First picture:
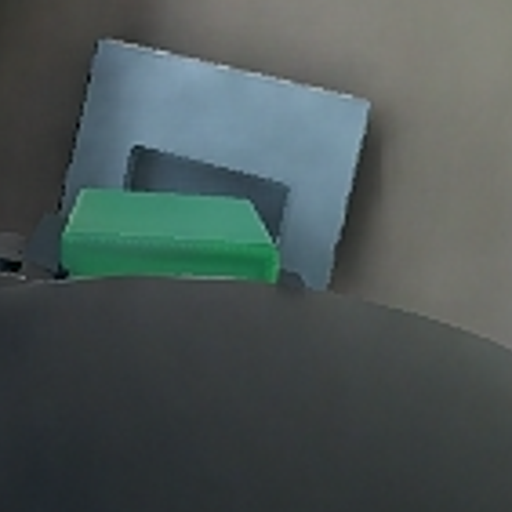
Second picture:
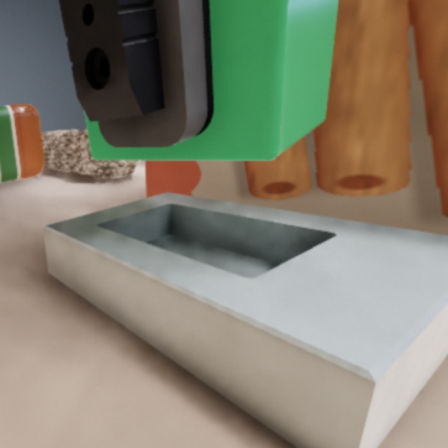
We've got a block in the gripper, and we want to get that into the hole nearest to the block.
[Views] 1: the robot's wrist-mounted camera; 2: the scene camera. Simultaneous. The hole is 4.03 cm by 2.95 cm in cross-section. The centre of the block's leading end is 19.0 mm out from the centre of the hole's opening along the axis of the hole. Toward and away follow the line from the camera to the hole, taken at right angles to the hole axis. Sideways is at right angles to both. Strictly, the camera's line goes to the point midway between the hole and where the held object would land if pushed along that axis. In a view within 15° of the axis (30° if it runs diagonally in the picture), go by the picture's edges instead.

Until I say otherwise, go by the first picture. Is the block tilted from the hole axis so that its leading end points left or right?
left

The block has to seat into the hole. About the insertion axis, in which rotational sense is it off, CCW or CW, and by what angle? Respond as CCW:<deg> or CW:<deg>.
CCW:10

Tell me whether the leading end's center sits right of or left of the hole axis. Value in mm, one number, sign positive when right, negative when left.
-2.4

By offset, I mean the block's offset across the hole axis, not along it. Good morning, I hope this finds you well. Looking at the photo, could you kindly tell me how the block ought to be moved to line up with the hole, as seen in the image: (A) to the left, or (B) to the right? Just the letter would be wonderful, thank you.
B

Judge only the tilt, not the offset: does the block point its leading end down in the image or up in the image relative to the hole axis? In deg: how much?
up, 1 degree

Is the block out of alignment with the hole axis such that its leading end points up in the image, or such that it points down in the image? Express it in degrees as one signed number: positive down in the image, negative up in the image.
-1

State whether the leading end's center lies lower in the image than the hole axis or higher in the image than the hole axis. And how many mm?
lower, 2.4 mm
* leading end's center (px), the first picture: (159, 309)
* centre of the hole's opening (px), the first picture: (185, 271)
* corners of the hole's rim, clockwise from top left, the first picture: (132, 143), (292, 183), (240, 401), (83, 356)
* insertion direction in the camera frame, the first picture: [0.17, -0.01, 0.99]
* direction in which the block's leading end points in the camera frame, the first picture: [0.04, -0.03, 1.00]
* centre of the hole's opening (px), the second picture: (198, 228)
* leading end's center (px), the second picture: (195, 144)
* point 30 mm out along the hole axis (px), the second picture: (204, 90)
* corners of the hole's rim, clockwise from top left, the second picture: (94, 225), (170, 202), (339, 234), (253, 280)
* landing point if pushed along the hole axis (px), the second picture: (192, 224)
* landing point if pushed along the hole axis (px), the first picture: (172, 284)
